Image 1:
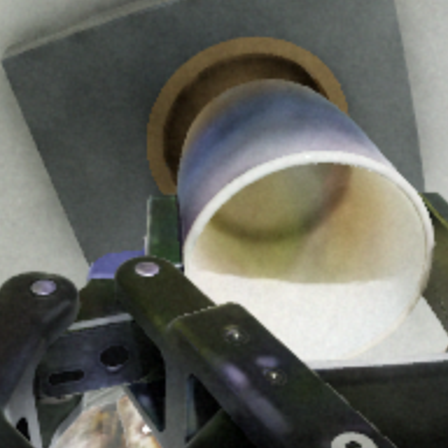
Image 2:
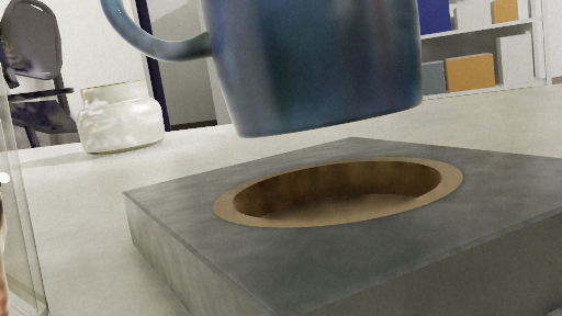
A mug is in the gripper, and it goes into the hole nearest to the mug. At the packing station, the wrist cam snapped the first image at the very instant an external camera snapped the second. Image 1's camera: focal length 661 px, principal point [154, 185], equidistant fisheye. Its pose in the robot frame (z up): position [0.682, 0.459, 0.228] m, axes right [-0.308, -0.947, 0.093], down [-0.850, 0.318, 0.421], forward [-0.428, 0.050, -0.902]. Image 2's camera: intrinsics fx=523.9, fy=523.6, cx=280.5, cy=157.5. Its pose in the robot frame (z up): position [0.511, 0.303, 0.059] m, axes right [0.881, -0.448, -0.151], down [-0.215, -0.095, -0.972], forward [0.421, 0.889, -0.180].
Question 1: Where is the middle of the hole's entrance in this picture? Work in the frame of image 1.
[251, 139]
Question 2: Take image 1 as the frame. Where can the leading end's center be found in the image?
[266, 158]
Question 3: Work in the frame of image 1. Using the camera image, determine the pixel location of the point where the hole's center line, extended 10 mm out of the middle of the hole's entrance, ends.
[258, 150]
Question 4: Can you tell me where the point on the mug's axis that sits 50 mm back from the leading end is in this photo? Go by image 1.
[297, 239]
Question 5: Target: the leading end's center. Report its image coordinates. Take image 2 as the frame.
[328, 121]
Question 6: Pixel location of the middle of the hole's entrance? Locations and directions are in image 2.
[334, 185]
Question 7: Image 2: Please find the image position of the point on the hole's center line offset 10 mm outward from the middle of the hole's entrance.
[329, 152]
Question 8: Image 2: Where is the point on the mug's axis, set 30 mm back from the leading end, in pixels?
[309, 17]
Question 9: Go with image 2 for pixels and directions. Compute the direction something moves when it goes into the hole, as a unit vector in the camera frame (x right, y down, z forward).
[0.15, 0.97, 0.18]
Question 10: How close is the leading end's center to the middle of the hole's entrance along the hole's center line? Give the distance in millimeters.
19.2 mm
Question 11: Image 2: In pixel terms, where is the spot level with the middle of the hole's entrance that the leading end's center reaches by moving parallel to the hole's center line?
[337, 185]
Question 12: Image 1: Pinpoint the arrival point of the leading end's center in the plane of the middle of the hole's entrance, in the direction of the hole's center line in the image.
[252, 137]
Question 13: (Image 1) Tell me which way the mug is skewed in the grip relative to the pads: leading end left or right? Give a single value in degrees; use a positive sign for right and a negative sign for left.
0
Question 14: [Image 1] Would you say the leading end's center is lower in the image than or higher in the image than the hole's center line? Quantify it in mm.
higher, 0.9 mm
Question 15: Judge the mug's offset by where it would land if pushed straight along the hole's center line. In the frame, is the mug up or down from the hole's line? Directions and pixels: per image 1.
It's up from the line in the frame.
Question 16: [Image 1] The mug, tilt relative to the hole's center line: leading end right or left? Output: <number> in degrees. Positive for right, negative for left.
5
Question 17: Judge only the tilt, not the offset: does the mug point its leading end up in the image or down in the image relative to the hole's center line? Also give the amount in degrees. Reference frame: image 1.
up, 1 degree
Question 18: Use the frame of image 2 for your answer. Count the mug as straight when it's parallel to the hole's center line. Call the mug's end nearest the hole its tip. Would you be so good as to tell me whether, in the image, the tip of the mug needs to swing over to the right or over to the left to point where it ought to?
It needs to swing 2° over to the left.
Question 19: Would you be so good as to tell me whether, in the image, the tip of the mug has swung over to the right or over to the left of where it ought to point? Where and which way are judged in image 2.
It has swung 2° over to the right.
